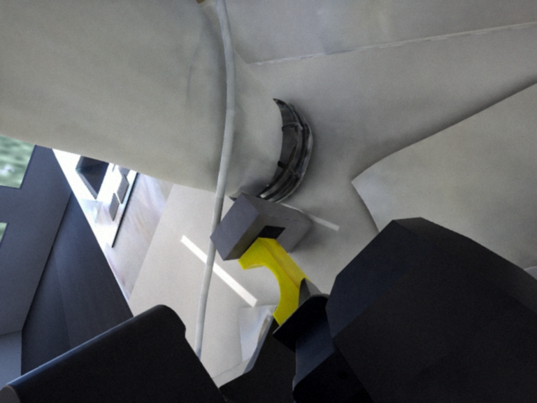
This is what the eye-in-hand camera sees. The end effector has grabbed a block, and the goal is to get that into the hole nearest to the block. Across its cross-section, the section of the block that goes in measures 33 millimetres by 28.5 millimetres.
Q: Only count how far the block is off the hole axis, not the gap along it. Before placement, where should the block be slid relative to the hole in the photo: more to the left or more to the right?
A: It should be slid more to the right.
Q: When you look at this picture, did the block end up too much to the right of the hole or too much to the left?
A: left
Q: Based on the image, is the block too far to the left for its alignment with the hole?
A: Yes
